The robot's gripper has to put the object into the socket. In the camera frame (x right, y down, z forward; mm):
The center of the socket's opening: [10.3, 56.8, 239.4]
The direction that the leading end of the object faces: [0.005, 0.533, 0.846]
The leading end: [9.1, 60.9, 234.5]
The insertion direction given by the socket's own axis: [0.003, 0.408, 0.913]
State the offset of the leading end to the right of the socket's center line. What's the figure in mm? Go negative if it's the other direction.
-1.2
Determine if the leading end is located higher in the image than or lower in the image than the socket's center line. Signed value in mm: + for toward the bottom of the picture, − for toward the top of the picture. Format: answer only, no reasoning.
5.8
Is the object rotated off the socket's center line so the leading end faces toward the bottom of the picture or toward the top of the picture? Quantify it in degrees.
down, 8 deg
